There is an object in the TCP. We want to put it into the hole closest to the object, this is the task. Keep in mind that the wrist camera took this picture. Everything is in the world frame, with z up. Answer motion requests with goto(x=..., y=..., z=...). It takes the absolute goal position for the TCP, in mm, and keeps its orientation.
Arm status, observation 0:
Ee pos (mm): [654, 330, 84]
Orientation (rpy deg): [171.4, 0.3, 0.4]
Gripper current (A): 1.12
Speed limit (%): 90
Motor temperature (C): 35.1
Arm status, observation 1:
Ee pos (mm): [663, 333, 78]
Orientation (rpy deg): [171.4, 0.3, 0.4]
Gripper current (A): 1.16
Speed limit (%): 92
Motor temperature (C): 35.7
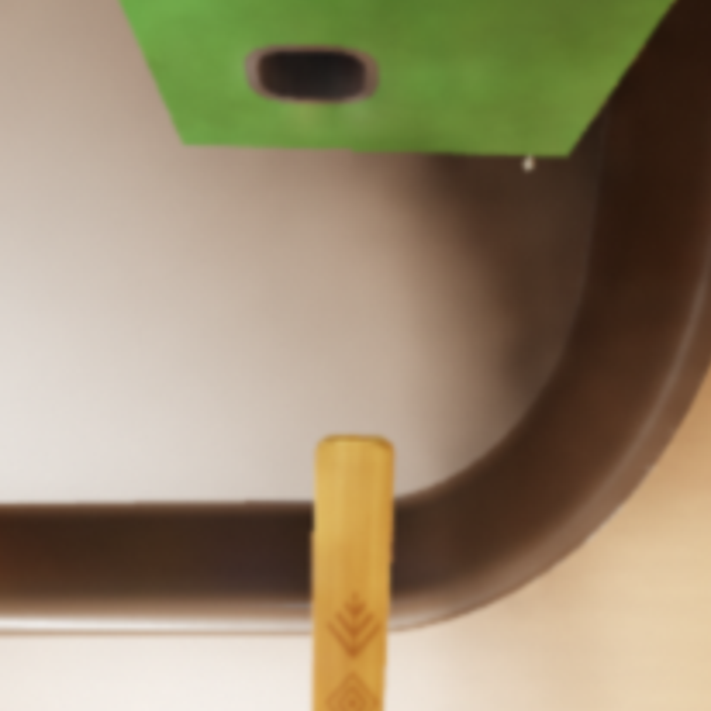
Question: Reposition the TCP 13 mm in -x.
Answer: goto(x=650, y=333, z=78)
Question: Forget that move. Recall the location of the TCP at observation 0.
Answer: [654, 330, 84]
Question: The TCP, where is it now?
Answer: [663, 333, 78]
